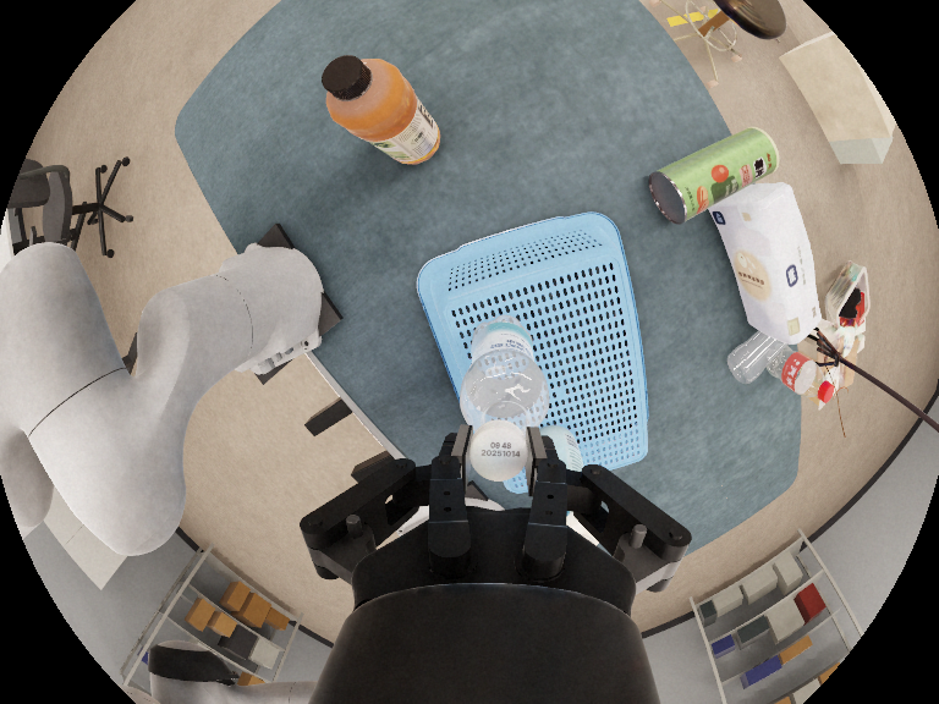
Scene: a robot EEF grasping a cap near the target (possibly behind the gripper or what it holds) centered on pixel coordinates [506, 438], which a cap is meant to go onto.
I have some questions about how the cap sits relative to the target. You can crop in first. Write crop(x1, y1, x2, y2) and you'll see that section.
crop(450, 360, 580, 490)
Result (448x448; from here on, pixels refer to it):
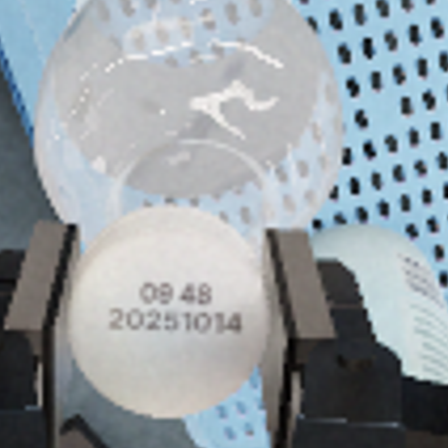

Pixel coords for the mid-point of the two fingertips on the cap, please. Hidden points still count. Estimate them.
(168, 296)

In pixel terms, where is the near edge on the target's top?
(193, 204)

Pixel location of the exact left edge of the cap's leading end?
(69, 302)

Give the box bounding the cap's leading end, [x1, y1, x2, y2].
[69, 204, 265, 393]

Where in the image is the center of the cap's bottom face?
(168, 300)

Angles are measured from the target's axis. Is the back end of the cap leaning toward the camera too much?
Yes

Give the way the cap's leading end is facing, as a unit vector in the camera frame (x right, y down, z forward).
[0.08, 0.05, 1.00]

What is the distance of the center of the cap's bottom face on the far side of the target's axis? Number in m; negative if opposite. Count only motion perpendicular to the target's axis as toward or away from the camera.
-0.0004

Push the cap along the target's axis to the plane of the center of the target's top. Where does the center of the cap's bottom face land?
(168, 268)

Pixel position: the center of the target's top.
(194, 269)

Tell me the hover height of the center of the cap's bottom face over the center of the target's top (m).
0.0087 m

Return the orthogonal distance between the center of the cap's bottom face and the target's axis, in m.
0.0043 m

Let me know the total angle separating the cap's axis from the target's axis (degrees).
24.3°
